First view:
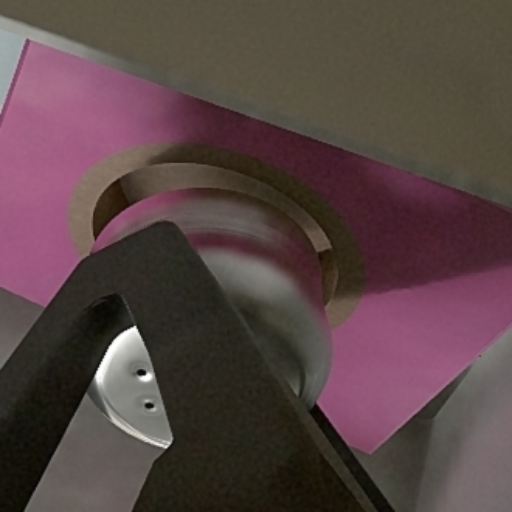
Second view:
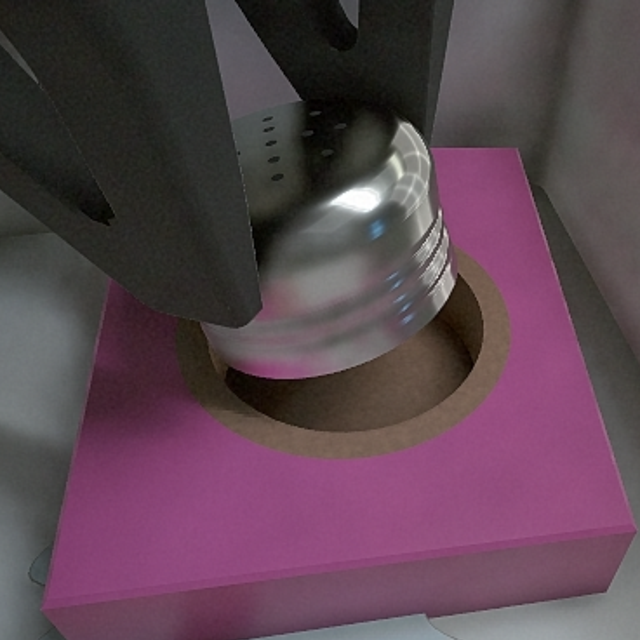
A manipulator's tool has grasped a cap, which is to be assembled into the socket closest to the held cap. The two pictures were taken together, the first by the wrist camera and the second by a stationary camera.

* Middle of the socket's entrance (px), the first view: (211, 253)
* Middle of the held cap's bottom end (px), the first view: (202, 281)
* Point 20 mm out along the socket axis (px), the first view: (174, 361)
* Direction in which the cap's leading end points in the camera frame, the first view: [0.08, -0.64, 0.77]
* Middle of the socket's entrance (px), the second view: (350, 321)
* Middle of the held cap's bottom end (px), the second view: (334, 289)
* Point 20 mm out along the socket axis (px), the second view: (343, 209)
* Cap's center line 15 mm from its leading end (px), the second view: (292, 191)
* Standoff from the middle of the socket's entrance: 6.7 mm
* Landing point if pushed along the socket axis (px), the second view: (337, 323)
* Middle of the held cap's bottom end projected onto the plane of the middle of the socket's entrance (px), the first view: (214, 246)
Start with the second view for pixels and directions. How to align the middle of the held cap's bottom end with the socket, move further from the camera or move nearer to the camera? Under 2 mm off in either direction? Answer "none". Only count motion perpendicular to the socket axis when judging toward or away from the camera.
none
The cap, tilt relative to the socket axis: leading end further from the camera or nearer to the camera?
Nearer
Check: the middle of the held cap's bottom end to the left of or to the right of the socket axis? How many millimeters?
Left, 1.9 mm
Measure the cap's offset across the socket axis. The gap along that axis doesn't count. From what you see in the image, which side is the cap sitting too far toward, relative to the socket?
The left
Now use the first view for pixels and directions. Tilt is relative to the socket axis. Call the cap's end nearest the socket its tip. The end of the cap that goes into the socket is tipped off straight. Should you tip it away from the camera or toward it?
toward
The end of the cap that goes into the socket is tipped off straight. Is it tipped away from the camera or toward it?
away
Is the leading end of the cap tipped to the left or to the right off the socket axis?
Left
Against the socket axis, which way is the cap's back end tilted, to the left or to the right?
Right
